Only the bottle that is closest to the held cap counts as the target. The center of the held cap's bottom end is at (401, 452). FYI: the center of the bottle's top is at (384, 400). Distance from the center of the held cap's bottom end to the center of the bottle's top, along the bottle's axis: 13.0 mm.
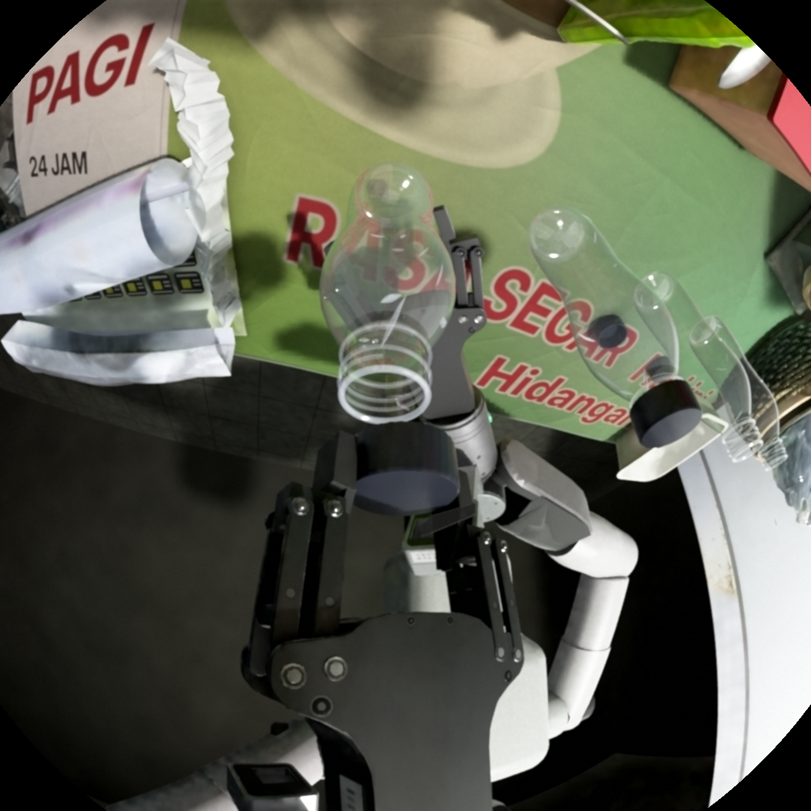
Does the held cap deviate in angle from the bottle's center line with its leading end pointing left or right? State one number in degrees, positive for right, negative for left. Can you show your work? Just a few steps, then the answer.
Leading end at (401, 452)
10 mm back along its center line: (401, 476)
If it were straight, that would be at (401, 477)
The difference has a component of 0.5 px right
At about 2.8 px/mm, that's 0.5 / 2.8 = 0.2 mm
Its rear end leans asin(0.2 / 10) = 1° that way, so its leading end points left
So: -1

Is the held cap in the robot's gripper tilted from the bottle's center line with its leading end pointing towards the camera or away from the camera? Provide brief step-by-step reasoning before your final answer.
Leading end at (401, 452)
10 mm back along its center line: (401, 476)
If it were straight, that would be at (401, 477)
The difference has a component of 0.5 px towards the camera
At about 1.15 px/mm, that's 0.5 / 1.15 = 0.4 mm
Its rear end leans asin(0.4 / 10) = 2° that way, so its leading end points away from the camera
So: away

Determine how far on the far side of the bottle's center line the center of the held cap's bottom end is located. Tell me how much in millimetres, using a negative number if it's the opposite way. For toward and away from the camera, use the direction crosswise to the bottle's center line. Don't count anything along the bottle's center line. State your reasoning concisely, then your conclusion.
Leading end at (401, 452), bottle at (384, 400)
Gap along the axis ≈ 13.0 mm
Pushed straight on, it lands at (400, 423)
Its miss has a component of 23.3 px away from the camera
Scale that way ≈ 1.54 px/mm
Offset = 23.3 / 1.54 = 15.1 mm
So: 15.1
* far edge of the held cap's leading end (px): (399, 477)
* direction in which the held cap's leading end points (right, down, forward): [-0.03, -0.78, 0.63]
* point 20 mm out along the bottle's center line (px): (382, 449)
